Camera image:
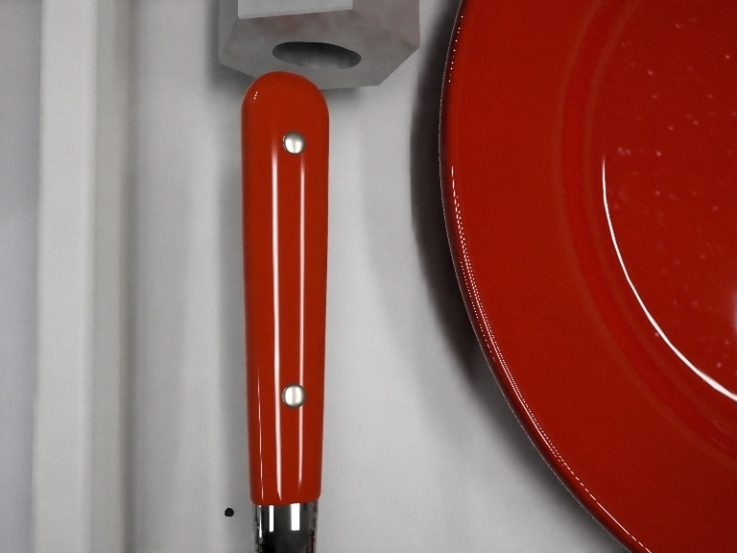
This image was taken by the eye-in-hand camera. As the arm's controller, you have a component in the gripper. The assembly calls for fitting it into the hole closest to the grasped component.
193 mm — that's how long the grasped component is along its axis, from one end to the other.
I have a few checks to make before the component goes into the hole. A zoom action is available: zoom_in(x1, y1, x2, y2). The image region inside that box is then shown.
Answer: zoom_in(60, 0, 490, 430)
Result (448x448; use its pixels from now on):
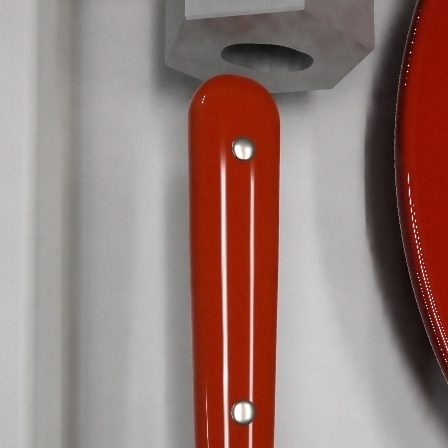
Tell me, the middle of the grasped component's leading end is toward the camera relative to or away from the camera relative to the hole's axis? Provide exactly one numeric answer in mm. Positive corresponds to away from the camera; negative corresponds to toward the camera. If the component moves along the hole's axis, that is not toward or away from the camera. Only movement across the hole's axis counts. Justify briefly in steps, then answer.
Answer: Leading end at (234, 76), hole at (267, 58)
Gap along the axis ≈ 7.3 mm
Pushed straight in, it lands at (234, 41)
Its miss has a component of 15.8 px toward the camera
Scale that way ≈ 2.08 px/mm
Offset = 15.8 / 2.08 = 7.6 mm
=> -7.6
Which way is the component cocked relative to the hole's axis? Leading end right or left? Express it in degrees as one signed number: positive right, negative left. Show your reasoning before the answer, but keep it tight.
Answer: Leading end at (234, 76)
50 mm back along its center line: (234, 322)
If it were straight, that would be at (234, 322)
The difference has a component of 0.1 px left
At about 5.17 px/mm, that's 0.1 / 5.17 = 0.0 mm
Its rear end leans asin(0.0 / 50) = 0° that way
=> 0
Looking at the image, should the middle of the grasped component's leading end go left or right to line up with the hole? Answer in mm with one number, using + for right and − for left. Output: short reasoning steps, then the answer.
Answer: Leading end at (234, 76), hole at (267, 58)
Gap along the axis ≈ 7.3 mm
Pushed straight in, it lands at (234, 41)
Its miss has a component of 33.0 px left
Scale that way ≈ 4.8 px/mm
Offset = 33.0 / 4.8 = 6.9 mm
=> +6.9
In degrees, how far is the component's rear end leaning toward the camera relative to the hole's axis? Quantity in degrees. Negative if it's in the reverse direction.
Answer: +1
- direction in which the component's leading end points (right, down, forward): [-0.01, -0.99, 0.12]
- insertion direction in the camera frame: [-0.01, -0.99, 0.11]
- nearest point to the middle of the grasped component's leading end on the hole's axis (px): (267, 91)
